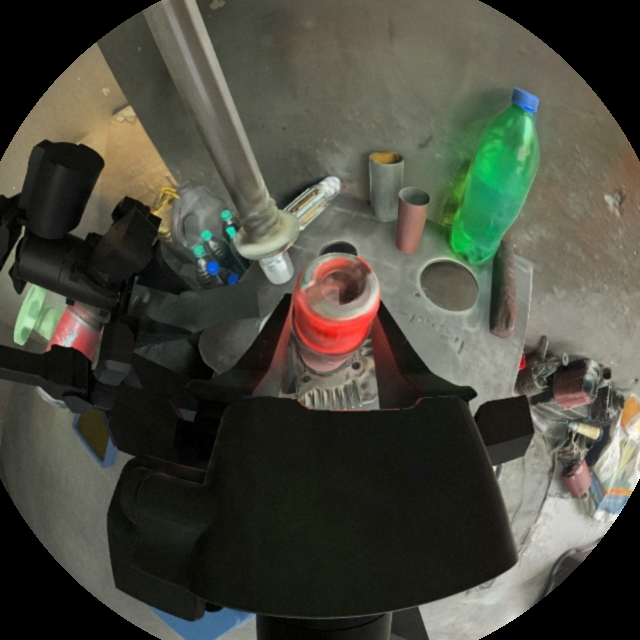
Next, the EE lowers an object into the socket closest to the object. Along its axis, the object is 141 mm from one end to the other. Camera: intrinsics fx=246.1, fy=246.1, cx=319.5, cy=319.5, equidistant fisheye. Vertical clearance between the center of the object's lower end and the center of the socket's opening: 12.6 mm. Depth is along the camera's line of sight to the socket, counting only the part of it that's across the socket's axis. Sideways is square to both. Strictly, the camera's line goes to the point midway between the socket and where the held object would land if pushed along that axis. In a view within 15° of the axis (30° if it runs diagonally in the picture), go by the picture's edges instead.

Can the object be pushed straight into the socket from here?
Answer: Not yet. Tilt the object's top 7° to the left and 12° away from the viewer, pivoting on its lower end. Then push it straight in.
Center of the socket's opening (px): (325, 350)
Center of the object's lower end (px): (323, 347)
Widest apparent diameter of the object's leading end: 48 px
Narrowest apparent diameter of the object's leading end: 47 px
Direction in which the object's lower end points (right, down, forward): [-0.03, 0.29, 0.96]
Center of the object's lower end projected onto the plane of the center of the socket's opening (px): (325, 351)
